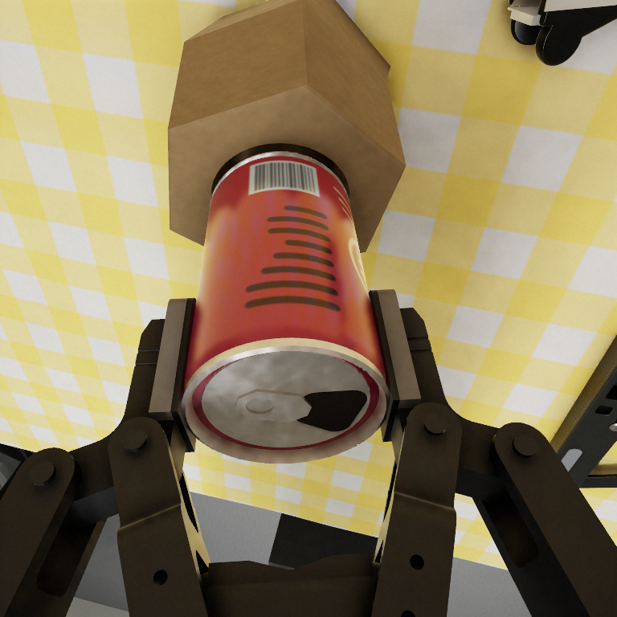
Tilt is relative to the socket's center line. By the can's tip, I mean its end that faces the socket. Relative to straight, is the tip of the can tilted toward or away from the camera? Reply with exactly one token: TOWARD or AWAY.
AWAY
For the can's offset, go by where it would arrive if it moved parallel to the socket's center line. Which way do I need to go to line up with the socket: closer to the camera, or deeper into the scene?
Deeper into the scene.
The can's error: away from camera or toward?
Toward the camera.
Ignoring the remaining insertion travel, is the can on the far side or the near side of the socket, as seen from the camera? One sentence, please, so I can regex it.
It is on the near side.
